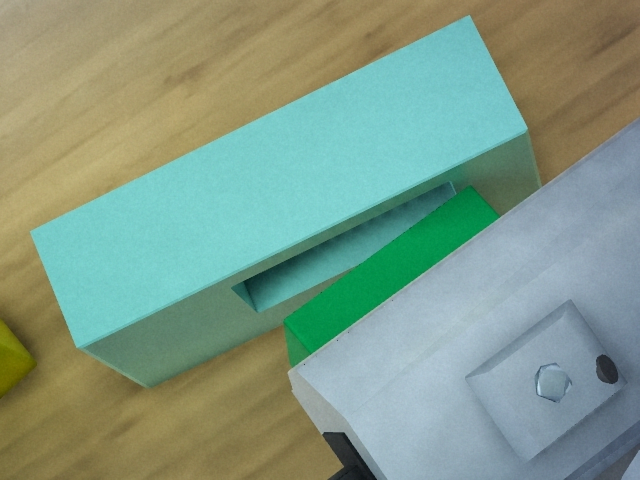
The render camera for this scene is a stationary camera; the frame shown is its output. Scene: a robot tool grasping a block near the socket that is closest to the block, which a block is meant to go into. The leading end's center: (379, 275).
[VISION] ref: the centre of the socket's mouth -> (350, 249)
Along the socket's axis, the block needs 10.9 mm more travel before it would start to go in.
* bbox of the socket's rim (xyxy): [229, 180, 464, 313]
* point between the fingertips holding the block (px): (444, 359)
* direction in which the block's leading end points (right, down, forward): [-0.61, -0.70, 0.38]
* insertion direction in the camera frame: [-0.40, -0.87, 0.30]
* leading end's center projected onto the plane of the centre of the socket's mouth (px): (362, 240)

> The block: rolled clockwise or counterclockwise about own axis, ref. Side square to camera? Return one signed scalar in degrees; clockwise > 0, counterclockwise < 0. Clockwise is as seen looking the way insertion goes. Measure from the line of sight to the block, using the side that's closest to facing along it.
16

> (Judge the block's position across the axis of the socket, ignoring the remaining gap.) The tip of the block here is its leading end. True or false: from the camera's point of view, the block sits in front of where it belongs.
True

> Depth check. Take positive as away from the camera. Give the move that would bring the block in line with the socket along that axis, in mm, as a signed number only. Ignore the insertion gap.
+2.2

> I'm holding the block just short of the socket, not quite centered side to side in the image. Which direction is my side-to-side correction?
Leftward.

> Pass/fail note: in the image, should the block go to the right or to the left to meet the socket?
To the left

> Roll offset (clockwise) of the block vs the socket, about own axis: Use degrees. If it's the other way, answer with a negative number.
13

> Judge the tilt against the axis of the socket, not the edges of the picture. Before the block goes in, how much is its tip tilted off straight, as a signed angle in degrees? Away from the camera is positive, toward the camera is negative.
+5°

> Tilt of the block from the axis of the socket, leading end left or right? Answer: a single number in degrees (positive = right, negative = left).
-15

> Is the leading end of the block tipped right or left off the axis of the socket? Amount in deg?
left, 15 degrees
